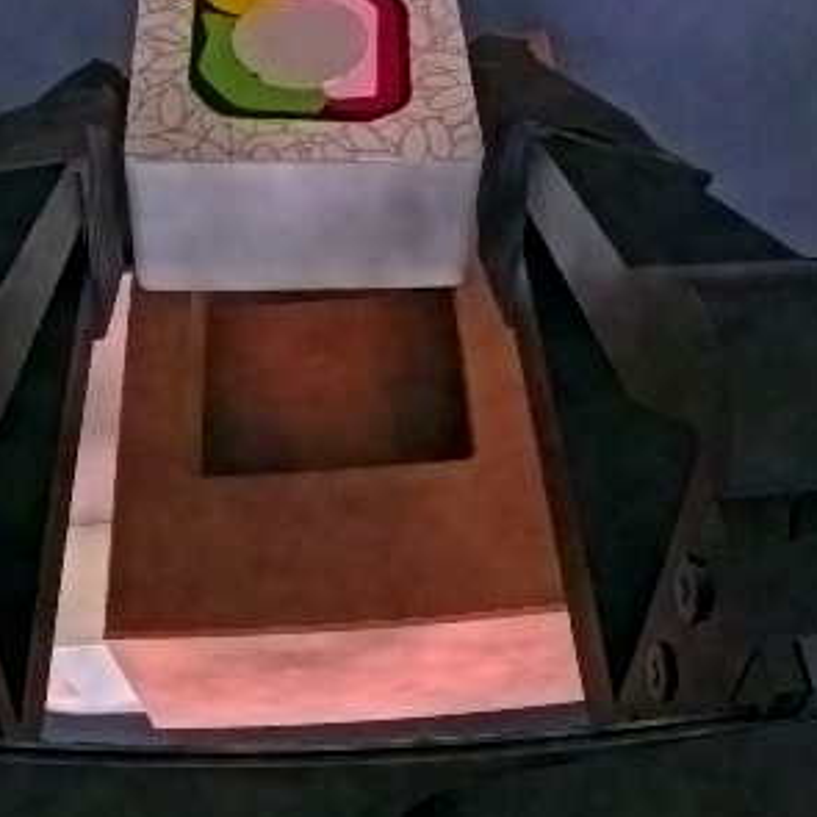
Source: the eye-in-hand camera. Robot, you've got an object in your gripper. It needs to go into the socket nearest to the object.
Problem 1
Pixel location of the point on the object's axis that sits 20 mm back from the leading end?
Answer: [299, 51]
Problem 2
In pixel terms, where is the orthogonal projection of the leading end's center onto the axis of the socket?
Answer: [300, 191]
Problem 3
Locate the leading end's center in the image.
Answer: [297, 173]
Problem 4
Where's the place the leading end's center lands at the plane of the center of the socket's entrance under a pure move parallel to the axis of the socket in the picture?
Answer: [322, 335]
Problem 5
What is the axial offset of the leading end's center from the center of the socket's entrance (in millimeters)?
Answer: 34 mm
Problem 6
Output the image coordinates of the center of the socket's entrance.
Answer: [325, 352]
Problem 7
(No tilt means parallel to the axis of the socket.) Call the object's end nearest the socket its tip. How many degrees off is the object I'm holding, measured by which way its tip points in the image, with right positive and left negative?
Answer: -7°
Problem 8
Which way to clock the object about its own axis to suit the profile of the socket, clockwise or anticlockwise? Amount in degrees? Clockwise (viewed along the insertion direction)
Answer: Clockwise, 1°
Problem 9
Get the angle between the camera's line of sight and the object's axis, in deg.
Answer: 44°
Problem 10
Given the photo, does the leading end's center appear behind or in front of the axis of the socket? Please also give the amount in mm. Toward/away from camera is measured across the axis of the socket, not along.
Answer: Behind, 3 mm
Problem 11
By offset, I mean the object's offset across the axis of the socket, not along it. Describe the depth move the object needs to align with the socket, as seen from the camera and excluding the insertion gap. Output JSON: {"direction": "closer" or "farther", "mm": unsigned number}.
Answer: {"direction": "closer", "mm": 3}
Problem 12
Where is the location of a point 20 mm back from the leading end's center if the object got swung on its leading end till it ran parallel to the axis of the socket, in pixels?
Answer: [279, 52]
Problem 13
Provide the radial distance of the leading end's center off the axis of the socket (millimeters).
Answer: 3 mm
